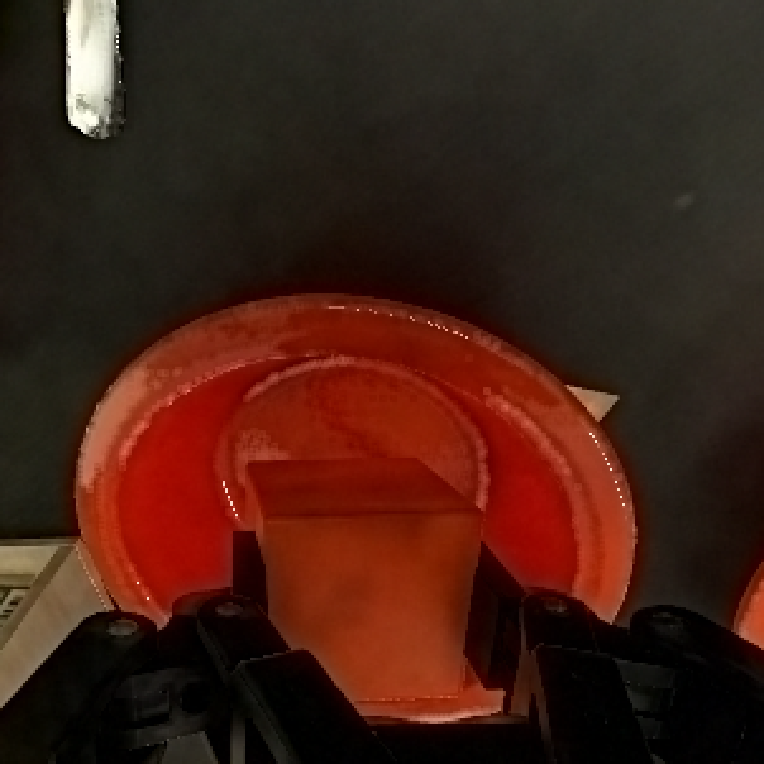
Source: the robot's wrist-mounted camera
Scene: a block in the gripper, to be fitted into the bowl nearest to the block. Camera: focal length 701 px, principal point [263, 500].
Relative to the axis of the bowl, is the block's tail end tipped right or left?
Right
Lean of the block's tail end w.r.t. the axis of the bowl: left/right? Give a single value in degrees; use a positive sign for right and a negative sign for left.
13
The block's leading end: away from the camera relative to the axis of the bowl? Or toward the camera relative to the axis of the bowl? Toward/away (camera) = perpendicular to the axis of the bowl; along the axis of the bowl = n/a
Toward
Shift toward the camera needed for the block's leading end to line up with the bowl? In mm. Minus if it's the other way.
-28
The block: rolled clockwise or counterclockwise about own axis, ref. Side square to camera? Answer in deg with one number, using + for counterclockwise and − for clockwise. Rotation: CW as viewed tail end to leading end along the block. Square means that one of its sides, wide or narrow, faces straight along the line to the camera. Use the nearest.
-18
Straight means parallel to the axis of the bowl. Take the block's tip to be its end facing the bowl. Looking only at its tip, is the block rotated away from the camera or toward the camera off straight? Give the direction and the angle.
Away from the camera, 18°
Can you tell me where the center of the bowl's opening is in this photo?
[327, 565]
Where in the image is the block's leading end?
[329, 538]
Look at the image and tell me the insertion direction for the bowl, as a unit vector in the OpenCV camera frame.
[0.22, -0.60, 0.77]
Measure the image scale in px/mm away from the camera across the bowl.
2.2
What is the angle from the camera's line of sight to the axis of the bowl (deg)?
43
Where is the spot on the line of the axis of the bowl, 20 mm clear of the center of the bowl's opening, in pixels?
[317, 609]
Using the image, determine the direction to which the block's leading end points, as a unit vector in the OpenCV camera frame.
[-0.05, -0.37, 0.93]
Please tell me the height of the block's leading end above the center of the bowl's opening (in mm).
19
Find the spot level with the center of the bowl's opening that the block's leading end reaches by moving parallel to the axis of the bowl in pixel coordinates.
[339, 497]
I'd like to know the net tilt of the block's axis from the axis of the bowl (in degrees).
22
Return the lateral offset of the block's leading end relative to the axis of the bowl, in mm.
28
